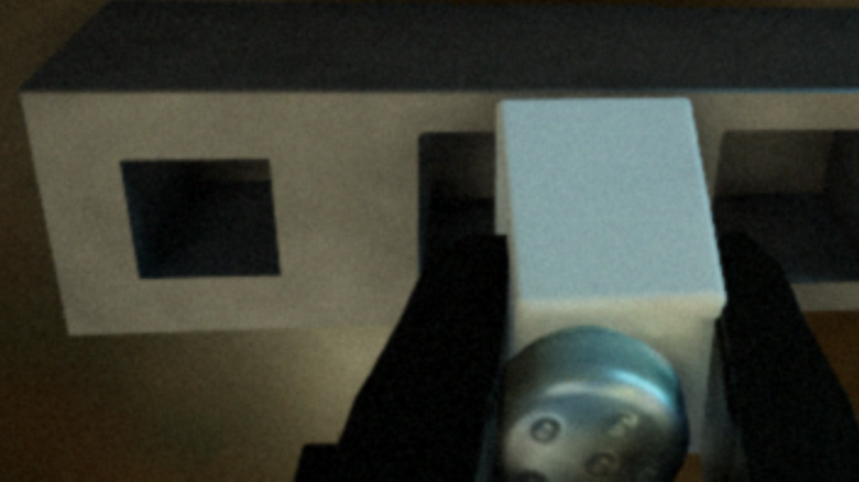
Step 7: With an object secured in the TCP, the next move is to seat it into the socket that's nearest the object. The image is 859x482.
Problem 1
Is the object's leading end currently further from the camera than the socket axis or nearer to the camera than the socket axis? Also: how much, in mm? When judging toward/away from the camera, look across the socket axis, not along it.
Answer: 6.7 mm nearer
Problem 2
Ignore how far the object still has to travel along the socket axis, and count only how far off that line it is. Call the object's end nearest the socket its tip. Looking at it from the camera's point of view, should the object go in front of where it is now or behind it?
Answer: behind
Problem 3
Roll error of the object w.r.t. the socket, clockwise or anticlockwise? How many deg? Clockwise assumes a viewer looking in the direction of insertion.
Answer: 1° anticlockwise
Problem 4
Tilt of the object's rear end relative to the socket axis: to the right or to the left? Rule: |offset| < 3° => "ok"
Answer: ok
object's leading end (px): (590, 179)
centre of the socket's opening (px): (513, 214)
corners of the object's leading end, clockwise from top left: (491, 97), (689, 94), (680, 254), (496, 260)
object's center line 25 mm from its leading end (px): (598, 259)
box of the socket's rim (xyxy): [413, 130, 613, 294]
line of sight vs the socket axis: 33°
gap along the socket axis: 1.0 mm
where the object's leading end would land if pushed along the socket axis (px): (589, 176)
